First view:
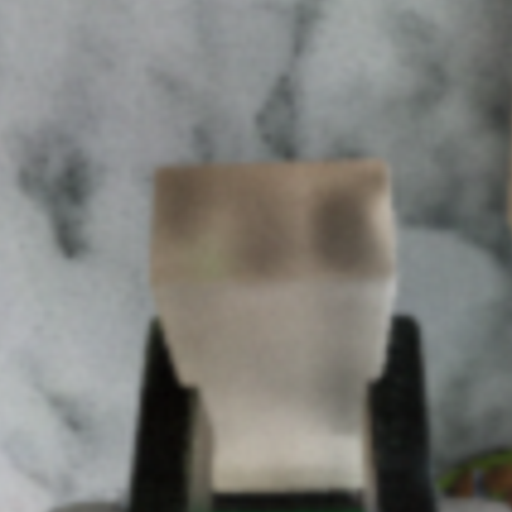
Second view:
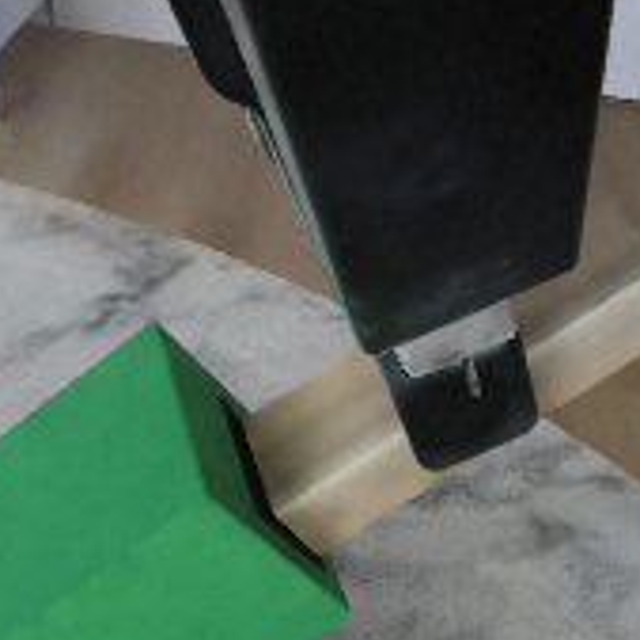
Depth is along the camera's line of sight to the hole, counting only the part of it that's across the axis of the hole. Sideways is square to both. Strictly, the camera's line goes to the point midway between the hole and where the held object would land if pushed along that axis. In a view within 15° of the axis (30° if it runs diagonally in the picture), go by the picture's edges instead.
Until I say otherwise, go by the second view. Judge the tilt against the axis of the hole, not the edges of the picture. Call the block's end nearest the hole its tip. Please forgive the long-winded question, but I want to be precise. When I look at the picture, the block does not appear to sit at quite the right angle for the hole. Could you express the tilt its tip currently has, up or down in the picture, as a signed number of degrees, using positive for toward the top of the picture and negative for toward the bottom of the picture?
+2.1°
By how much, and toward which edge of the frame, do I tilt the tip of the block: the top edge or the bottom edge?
2.1° toward the bottom edge
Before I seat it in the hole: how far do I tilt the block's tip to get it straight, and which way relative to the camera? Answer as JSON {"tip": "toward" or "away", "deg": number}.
{"tip": "away", "deg": 1.7}
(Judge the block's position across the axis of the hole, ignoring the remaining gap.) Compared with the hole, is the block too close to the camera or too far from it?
Too close
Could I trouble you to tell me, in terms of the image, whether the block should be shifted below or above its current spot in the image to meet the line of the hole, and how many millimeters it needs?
Above, 1 mm
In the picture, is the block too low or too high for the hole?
It's too low in the picture.
